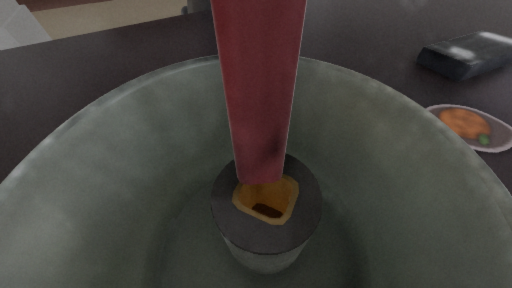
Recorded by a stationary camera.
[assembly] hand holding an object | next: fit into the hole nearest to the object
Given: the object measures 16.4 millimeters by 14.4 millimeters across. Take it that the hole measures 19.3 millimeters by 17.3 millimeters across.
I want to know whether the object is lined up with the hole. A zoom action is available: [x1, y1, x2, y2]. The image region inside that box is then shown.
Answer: [120, 0, 390, 270]
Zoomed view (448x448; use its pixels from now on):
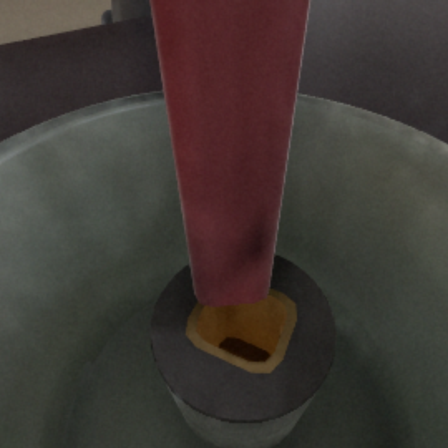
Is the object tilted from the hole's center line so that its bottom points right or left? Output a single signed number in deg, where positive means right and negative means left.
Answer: -0.5
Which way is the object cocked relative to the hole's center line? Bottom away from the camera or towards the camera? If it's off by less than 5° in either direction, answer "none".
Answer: none
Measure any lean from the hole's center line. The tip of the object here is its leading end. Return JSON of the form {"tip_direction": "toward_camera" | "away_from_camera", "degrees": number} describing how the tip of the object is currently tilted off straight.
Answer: {"tip_direction": "toward_camera", "degrees": 3.3}
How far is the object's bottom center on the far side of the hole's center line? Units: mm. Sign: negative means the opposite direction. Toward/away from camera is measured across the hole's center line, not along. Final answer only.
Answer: 5.1
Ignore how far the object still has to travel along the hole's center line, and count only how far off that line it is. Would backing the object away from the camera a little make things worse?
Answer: Yes
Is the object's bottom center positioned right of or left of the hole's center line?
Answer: left
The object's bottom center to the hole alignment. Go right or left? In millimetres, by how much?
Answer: 2.7 mm right
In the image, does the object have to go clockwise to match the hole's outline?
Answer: Yes.
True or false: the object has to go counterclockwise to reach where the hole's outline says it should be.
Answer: False.
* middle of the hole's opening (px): [242, 318]
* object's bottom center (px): [230, 277]
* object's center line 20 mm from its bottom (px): [229, 209]
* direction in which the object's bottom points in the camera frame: [0.02, 0.69, 0.72]
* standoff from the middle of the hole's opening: 9.9 mm
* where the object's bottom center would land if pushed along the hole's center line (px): [231, 299]
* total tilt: 3.4°
